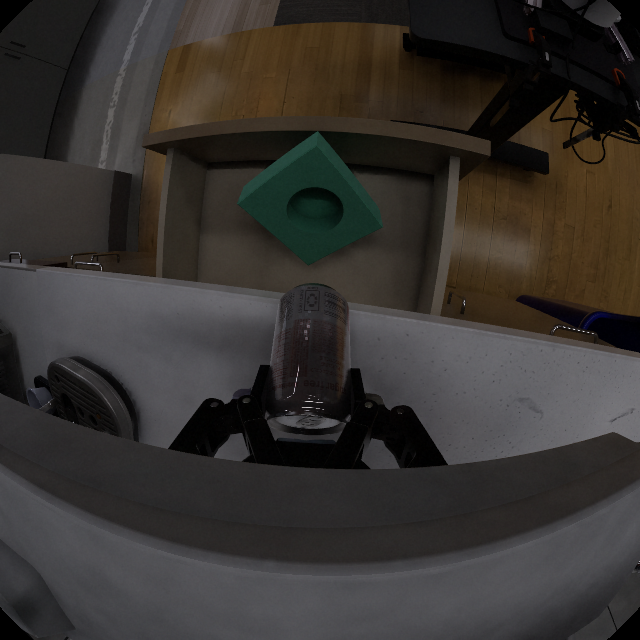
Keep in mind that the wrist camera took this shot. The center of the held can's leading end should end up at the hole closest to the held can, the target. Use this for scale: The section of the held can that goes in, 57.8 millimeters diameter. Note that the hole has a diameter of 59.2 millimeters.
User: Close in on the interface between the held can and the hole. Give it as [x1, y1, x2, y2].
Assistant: [130, 170, 470, 510]
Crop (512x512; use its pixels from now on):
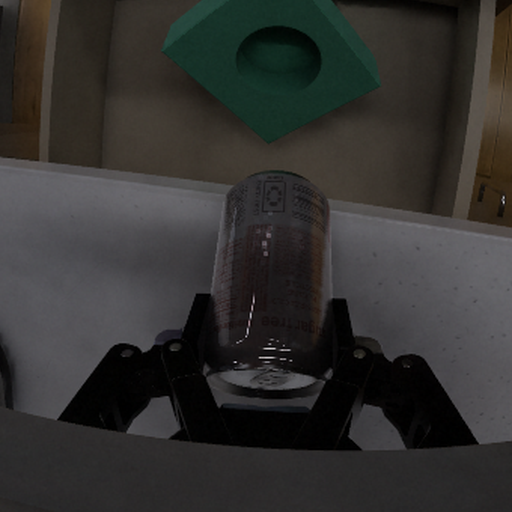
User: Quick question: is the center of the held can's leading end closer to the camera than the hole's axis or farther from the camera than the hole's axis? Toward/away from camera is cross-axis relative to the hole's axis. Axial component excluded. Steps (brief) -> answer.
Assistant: Leading end at [277, 197], hole at [278, 62]
Gap along the axis ≈ 106.1 mm
Pushed straight in, it lands at [281, 79]
Its miss has a component of 17.1 px farther from the camera
Scale that way ≈ 1.13 px/mm
Offset = 17.1 / 1.13 = 15.1 mm
Final answer: farther
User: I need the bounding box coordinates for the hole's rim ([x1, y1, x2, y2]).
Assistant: [235, 26, 321, 94]
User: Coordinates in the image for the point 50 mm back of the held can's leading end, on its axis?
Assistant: [272, 277]
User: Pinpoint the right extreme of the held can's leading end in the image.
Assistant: [319, 199]
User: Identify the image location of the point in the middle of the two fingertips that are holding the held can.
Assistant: [270, 308]
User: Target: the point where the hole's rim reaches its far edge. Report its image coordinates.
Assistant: [277, 94]
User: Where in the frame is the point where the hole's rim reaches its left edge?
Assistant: [235, 60]
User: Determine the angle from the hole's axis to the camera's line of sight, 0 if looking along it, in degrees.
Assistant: 35°
